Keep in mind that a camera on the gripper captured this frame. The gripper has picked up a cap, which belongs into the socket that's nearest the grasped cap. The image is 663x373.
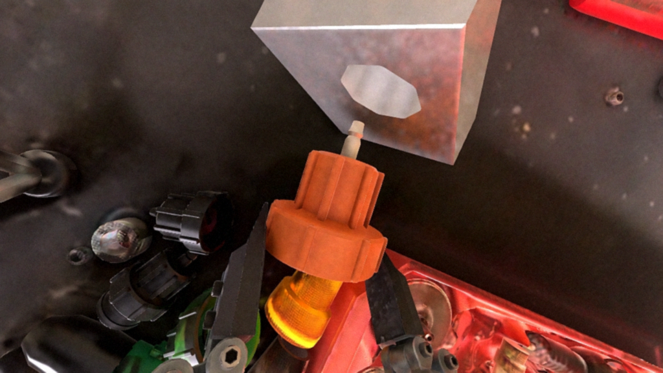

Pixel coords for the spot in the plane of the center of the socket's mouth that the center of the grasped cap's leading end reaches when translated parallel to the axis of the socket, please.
(371, 96)
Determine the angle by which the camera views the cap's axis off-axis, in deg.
74.5°
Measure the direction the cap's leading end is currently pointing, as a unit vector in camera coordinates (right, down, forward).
[0.30, -0.95, -0.03]
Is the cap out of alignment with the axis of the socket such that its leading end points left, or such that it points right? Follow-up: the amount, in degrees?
Left, 8.5°
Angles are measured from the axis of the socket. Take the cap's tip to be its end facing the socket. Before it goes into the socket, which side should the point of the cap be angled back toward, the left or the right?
It should be angled back toward the right.
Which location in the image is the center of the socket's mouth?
(379, 94)
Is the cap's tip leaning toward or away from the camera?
It's leaning toward the camera.
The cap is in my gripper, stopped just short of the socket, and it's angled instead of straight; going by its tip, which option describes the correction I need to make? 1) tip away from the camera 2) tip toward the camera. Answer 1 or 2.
1
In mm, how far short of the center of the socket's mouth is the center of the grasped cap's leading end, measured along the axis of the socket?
15.4 mm
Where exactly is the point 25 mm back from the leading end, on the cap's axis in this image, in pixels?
(344, 168)
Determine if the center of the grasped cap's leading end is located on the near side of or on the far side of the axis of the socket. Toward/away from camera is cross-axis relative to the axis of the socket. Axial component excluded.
Far side
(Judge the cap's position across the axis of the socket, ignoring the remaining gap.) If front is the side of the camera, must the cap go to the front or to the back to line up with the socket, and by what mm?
To the front, 5.3 mm.
